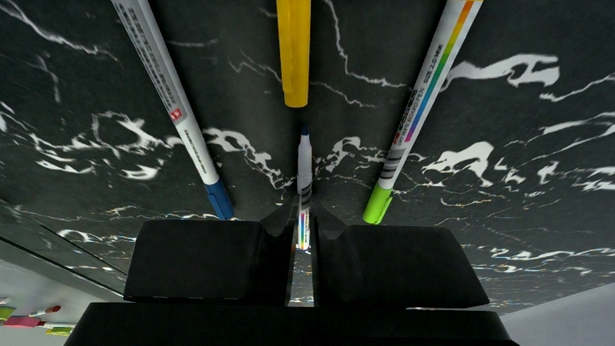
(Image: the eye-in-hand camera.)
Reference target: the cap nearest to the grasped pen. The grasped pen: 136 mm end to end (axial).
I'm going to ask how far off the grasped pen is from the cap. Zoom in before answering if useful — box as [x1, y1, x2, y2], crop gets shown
[240, 70, 350, 180]
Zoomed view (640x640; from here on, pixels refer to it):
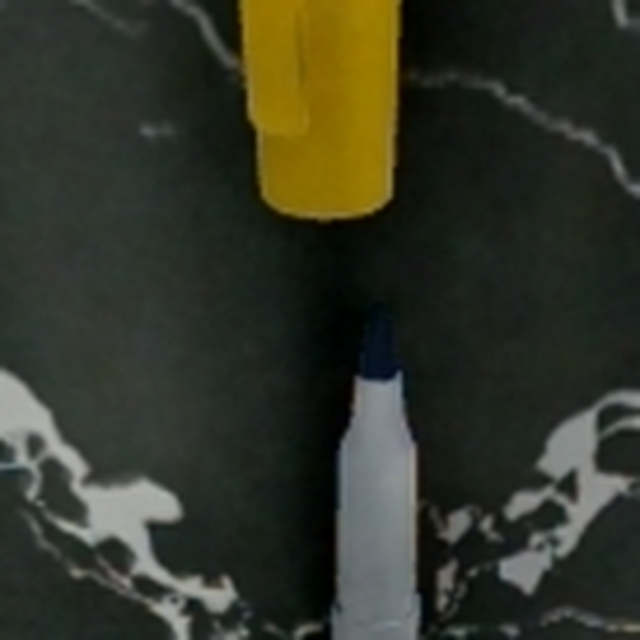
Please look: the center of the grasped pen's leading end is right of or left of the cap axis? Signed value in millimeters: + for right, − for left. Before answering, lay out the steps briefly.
Leading end at (380, 301), cap at (326, 191)
Gap along the axis ≈ 12.3 mm
Pushed straight in, it lands at (381, 171)
Its miss has a component of 54.7 px right
Scale that way ≈ 11.85 px/mm
Offset = 54.7 / 11.85 = 4.6 mm
Answer: 4.6
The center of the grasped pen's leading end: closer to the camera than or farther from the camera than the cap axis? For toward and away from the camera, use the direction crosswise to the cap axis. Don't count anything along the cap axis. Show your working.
Leading end at (380, 301), cap at (326, 191)
Gap along the axis ≈ 12.3 mm
Pushed straight in, it lands at (381, 171)
Its miss has a component of 20.3 px farther from the camera
Scale that way ≈ 4.79 px/mm
Offset = 20.3 / 4.79 = 4.2 mm
Answer: Farther
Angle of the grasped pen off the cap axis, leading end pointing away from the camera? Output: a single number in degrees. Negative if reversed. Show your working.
Leading end at (380, 301)
30 mm back along its center line: (376, 553)
If it were straight, that would be at (377, 544)
The difference has a component of 9.6 px closer to the camera
At about 5.8 px/mm, that's 9.6 / 5.8 = 1.7 mm
Its rear end leans asin(1.7 / 30) = 3° that way, so its leading end points farther from the camera
Answer: 3
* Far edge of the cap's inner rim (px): (327, 169)
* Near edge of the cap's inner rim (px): (326, 215)
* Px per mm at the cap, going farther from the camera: 5.0
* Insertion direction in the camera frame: [0.02, -0.73, -0.69]
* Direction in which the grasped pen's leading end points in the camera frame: [0.02, -0.76, -0.64]
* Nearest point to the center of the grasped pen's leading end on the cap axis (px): (330, 324)
